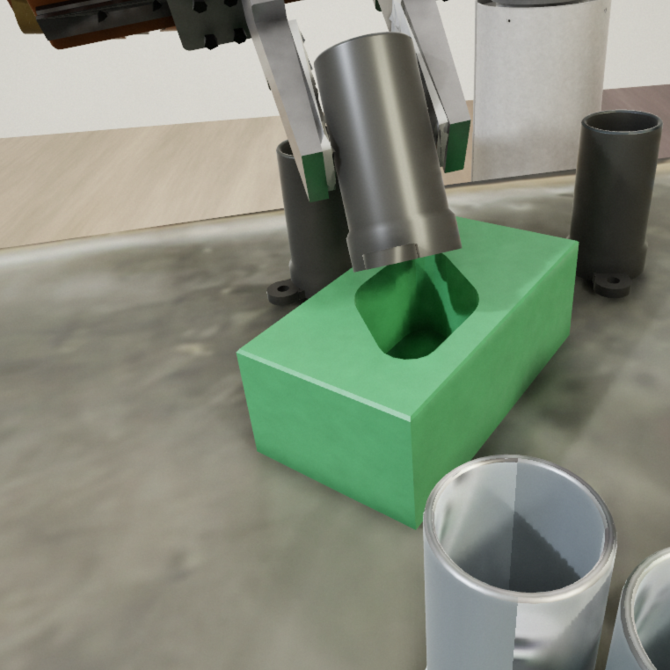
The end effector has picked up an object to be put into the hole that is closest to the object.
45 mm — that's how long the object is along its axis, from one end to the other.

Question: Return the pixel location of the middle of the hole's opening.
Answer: [415, 297]
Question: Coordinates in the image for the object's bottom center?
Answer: [407, 260]
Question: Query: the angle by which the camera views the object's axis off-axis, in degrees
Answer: 90°
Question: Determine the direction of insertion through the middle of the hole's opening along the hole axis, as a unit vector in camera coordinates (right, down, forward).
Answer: [0.09, 0.84, 0.54]
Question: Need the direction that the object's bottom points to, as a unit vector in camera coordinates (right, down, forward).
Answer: [0.22, 0.97, 0.07]
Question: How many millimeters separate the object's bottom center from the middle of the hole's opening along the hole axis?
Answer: 9.7 mm
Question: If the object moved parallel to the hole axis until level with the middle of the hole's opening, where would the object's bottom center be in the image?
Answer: [409, 298]
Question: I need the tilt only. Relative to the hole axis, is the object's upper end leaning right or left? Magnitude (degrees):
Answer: left, 10°
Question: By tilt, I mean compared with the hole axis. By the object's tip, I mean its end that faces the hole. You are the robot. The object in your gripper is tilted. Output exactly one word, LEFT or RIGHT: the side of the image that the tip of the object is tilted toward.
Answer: RIGHT
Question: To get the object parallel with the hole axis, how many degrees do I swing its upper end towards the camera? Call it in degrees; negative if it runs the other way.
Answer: 27
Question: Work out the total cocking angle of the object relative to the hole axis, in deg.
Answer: 29°
